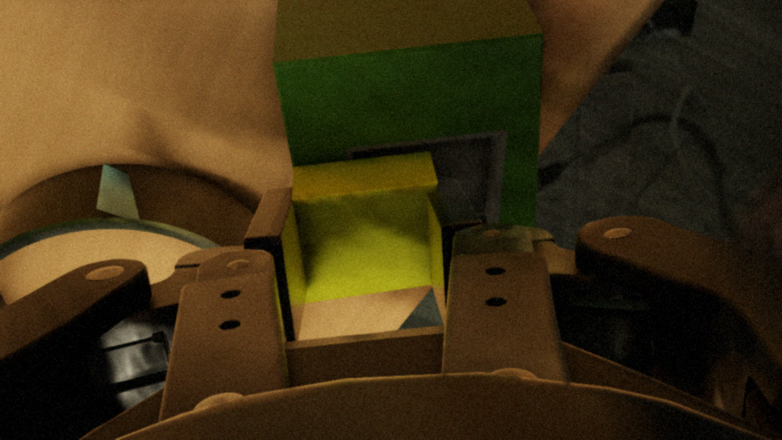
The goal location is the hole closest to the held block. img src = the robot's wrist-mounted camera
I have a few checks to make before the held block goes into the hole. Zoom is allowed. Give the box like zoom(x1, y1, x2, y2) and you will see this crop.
zoom(210, 0, 620, 410)
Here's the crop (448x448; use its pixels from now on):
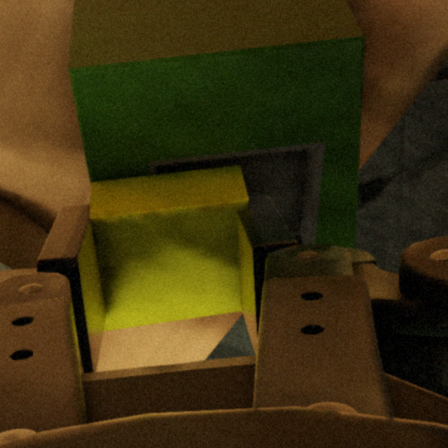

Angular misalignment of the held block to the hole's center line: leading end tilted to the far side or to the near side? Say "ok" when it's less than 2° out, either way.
far side

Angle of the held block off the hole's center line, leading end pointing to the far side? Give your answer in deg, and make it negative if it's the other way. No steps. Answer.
5

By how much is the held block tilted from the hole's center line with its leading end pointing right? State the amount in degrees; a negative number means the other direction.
-1

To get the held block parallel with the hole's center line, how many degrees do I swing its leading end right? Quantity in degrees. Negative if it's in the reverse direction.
1

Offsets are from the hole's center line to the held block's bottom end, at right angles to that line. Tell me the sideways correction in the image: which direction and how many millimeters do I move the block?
Right, 14 mm

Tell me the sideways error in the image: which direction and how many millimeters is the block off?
Left, 14 mm
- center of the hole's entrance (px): (235, 217)
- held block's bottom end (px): (167, 229)
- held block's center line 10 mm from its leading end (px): (170, 256)
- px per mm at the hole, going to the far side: 3.9
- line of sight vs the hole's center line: 37°
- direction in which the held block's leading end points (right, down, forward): [-0.08, -0.54, 0.84]
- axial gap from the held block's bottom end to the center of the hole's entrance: 2 mm
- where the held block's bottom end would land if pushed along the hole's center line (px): (167, 223)
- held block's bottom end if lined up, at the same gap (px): (236, 223)
